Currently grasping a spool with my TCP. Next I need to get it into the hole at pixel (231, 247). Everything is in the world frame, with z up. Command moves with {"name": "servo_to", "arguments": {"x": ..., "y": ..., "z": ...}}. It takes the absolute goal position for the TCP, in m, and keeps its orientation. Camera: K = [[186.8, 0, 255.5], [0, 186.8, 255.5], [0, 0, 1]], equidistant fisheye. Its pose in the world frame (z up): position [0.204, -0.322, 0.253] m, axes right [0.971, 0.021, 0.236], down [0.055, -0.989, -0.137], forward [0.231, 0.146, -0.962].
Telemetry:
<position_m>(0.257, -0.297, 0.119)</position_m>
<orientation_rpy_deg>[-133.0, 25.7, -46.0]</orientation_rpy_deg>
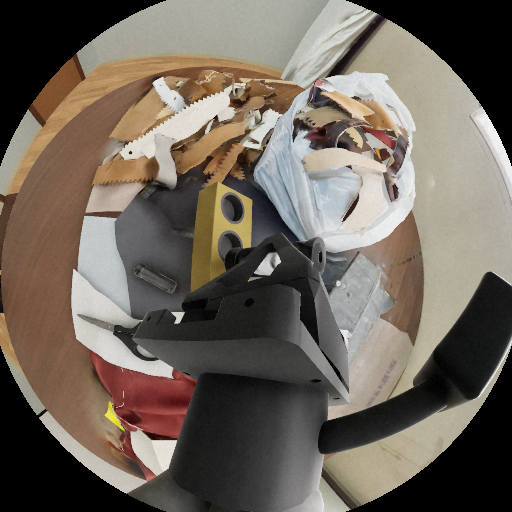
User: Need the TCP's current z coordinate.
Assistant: 0.119 m
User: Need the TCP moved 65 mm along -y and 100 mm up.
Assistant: {"name": "servo_to", "arguments": {"x": 0.257, "y": -0.362, "z": 0.219}}
